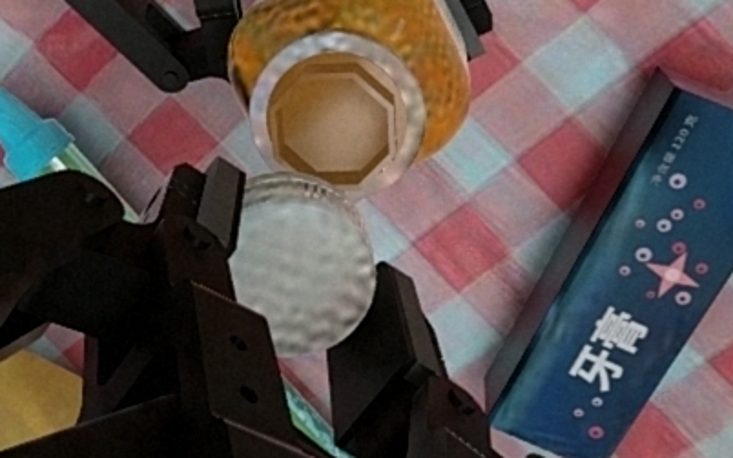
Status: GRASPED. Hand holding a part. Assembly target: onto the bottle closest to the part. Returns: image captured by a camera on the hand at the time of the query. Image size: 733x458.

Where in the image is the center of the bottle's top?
[332, 133]
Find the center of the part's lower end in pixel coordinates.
[285, 250]
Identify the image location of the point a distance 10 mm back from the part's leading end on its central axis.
[285, 273]
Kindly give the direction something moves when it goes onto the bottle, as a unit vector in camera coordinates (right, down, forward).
[0.19, -0.26, 0.95]
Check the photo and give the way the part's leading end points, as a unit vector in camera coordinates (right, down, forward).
[0.05, -0.27, 0.96]
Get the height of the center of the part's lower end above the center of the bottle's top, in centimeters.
2.36 cm
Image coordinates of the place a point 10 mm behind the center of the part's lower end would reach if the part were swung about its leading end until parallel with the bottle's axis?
[278, 272]
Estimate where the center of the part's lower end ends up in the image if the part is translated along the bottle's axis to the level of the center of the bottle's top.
[298, 206]
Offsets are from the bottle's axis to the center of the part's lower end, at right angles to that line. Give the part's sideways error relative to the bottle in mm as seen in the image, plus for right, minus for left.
-2.9 mm
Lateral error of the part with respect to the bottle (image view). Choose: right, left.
Left
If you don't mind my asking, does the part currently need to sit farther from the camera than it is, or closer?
closer
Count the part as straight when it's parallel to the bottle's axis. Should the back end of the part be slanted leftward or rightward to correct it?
It should be slanted leftward.
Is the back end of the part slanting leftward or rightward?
It slants rightward.
